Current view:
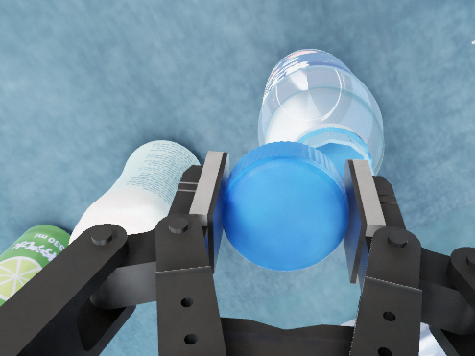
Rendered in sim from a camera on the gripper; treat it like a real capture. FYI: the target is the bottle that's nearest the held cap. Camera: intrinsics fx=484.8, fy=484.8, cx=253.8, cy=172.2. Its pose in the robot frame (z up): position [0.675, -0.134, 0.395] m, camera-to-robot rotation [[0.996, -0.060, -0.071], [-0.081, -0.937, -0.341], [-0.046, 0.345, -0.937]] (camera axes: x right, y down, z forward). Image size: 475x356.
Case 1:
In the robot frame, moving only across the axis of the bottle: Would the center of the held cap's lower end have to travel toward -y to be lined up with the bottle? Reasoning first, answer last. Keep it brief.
Move to the right ≈ 18.7 mm, along [0.99, 0.12, 0.00]
Move away from the viewer ≈ 12.7 mm, along [0.12, -0.99, 0.00]
y: 18.7 × 0.12 + 12.7 × -0.99 = -10.3 mm
Answer: yes
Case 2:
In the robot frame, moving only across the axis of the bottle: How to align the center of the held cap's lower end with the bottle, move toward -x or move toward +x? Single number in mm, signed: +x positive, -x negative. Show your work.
Move to the right ≈ 18.7 mm, along [0.99, 0.12, 0.00]
Move away from the viewer ≈ 12.7 mm, along [0.12, -0.99, 0.00]
x: 18.7 × 0.99 + 12.7 × 0.12 = 20.0 mm
Answer: +20.0
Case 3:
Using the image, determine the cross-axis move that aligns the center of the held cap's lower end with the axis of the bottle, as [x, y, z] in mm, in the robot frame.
[20.0, -10.4, 0.0]
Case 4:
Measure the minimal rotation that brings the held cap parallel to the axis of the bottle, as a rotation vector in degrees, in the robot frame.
[-1, 1, 0]
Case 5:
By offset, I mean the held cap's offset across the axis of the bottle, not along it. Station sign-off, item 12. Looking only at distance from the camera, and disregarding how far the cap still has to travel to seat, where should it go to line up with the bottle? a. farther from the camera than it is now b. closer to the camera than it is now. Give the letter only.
a
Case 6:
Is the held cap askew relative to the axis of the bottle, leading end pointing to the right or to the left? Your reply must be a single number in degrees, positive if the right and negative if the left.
+1
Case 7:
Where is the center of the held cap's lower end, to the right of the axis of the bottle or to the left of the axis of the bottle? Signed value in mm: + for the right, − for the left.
-18.7
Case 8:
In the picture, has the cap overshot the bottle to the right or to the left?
It has overshot to the left.
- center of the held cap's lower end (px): [284, 197]
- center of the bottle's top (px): [332, 178]
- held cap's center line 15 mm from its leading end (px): [284, 218]
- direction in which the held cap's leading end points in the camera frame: [0.06, -0.36, 0.93]
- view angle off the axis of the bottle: 22°
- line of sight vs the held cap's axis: 24°
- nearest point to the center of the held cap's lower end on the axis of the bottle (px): [345, 222]
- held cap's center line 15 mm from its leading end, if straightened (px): [285, 217]
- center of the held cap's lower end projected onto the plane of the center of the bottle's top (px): [283, 157]
